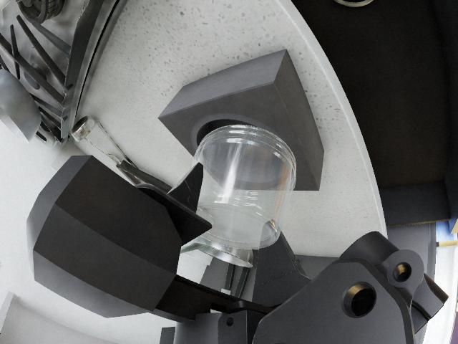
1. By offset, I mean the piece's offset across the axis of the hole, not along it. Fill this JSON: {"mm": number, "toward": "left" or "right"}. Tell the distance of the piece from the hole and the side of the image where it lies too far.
{"mm": 7.2, "toward": "right"}

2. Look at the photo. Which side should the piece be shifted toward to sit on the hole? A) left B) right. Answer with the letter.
A

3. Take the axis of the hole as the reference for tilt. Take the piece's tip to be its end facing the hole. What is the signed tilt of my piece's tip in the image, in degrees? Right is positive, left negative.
-5°

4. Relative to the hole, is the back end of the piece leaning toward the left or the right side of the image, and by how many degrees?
Toward the right side, 5 degrees

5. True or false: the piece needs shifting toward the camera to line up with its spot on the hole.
False

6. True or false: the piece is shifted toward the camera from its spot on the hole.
True

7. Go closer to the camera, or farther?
Farther.

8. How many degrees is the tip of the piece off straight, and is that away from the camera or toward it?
9°, away from the camera
